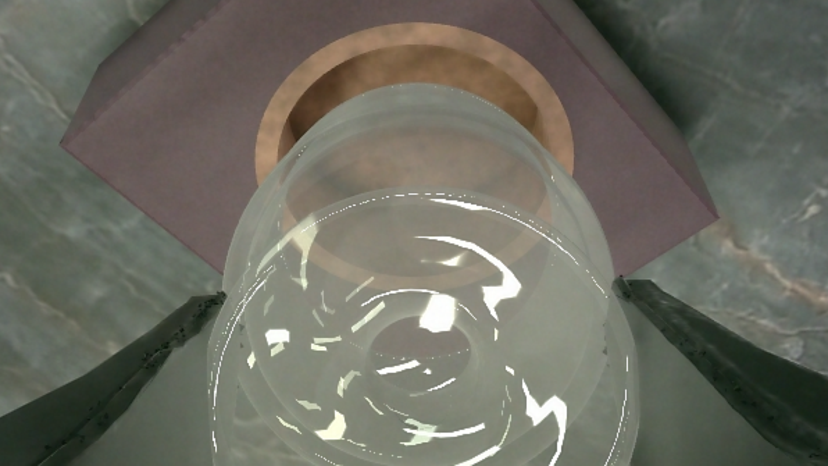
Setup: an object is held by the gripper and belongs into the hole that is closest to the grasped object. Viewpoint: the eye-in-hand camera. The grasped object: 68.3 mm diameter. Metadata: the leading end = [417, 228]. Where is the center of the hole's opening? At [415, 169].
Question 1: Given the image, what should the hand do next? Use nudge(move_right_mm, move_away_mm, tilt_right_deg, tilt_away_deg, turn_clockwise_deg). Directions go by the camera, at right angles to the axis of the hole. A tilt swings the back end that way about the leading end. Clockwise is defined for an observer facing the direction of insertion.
nudge(-0.1, -0.8, 0, 24, 0)
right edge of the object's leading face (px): [561, 223]
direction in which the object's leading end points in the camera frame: [-0.01, -0.19, 0.98]
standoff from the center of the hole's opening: 24.1 mm
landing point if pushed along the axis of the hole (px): [415, 172]
